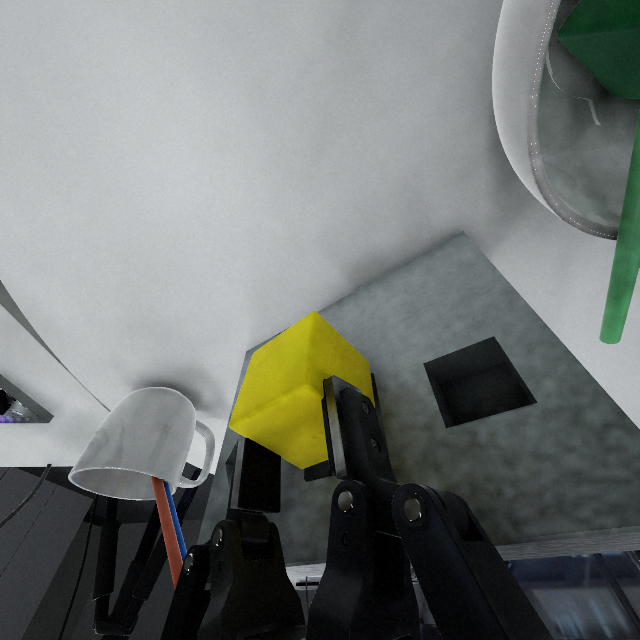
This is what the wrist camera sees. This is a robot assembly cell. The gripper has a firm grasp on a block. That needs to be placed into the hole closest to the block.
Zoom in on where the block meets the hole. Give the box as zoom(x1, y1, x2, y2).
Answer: zoom(200, 330, 430, 560)
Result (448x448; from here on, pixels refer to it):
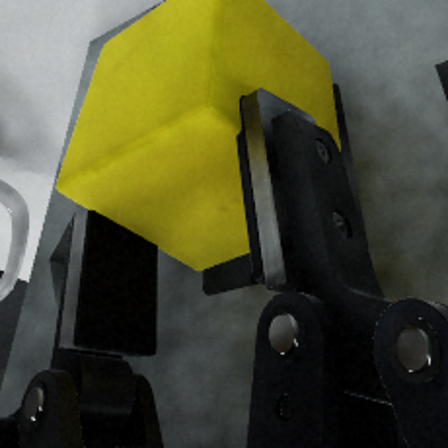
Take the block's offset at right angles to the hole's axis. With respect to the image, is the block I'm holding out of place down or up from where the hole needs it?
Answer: up
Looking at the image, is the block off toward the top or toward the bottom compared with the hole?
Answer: It's off toward the top of the image.
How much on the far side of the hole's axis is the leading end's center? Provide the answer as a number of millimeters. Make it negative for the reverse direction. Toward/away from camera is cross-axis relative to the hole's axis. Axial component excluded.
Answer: -0.1
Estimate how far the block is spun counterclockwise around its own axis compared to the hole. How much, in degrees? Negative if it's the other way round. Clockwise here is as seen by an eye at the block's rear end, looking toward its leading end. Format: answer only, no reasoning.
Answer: 1.2
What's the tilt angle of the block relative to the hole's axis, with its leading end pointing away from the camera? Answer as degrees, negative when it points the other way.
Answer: -8.0
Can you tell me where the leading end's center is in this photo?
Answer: [268, 162]
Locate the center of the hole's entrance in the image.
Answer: [274, 183]
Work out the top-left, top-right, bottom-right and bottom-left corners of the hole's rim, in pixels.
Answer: [208, 133], [338, 80], [370, 256], [202, 298]
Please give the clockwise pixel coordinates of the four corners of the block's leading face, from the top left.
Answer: [212, 125], [331, 62], [353, 218], [198, 275]
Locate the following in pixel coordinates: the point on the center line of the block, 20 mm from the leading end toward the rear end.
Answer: [222, 127]
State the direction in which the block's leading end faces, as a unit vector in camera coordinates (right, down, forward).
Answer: [0.66, 0.62, 0.43]
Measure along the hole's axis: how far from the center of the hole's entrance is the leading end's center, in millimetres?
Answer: 6.8 mm
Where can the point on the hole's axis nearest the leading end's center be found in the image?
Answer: [261, 174]
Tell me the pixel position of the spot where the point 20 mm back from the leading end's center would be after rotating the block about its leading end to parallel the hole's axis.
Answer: [227, 132]
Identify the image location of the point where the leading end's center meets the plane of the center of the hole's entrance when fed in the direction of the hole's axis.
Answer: [281, 171]
